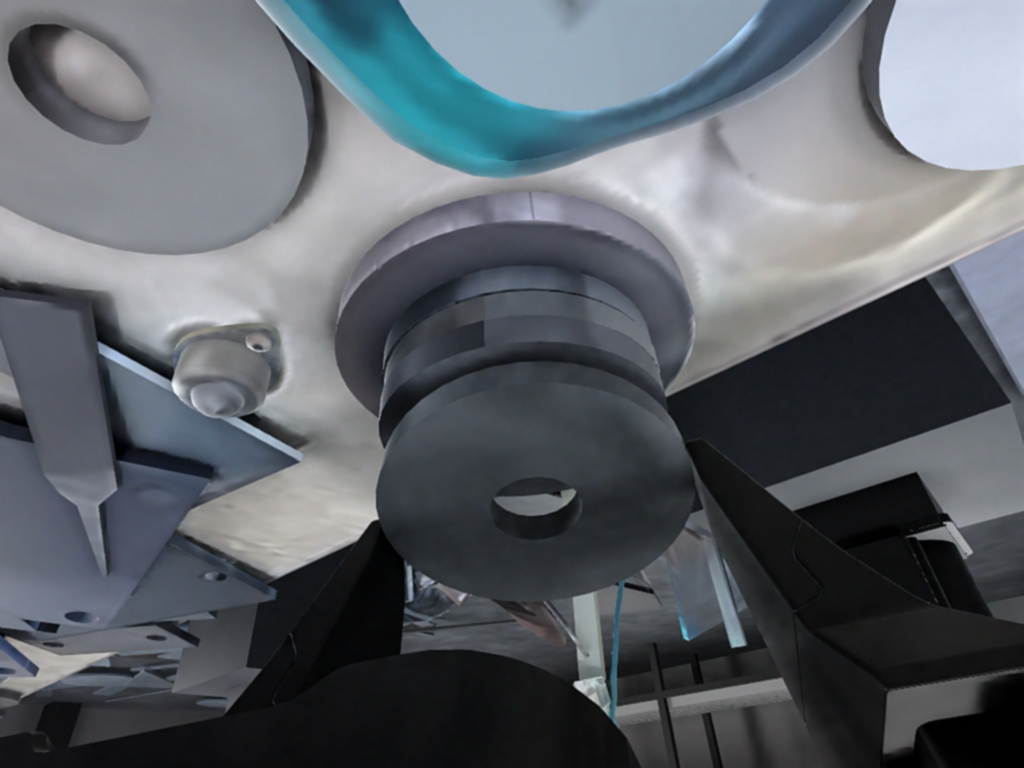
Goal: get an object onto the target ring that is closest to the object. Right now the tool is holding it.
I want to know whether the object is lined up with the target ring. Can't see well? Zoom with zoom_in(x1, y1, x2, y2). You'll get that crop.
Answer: zoom_in(260, 158, 870, 768)
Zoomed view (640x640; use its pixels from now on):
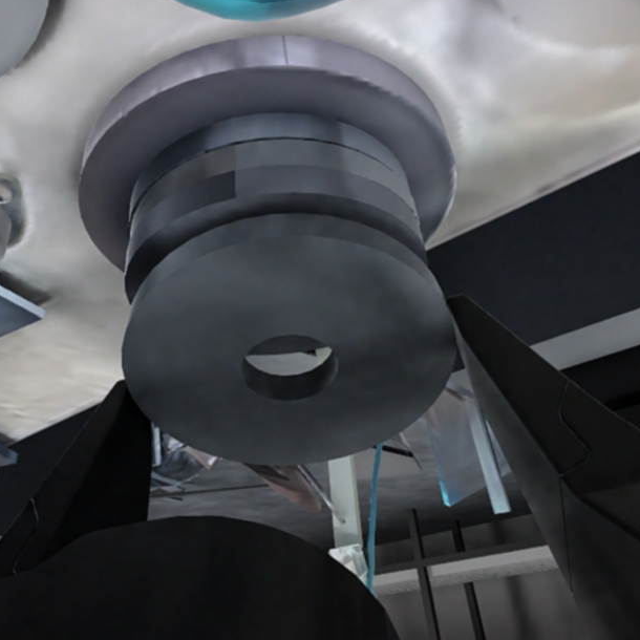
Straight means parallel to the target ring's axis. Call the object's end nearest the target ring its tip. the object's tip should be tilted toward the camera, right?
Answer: yes
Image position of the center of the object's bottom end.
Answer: (287, 344)
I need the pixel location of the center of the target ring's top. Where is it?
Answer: (277, 289)
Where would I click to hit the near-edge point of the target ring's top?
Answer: (268, 192)
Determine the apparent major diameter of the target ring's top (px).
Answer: 304
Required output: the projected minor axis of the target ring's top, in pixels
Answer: 161
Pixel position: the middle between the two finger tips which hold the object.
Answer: (282, 355)
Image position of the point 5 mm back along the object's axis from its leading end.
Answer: (288, 360)
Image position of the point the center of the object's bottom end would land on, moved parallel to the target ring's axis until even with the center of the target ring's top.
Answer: (282, 288)
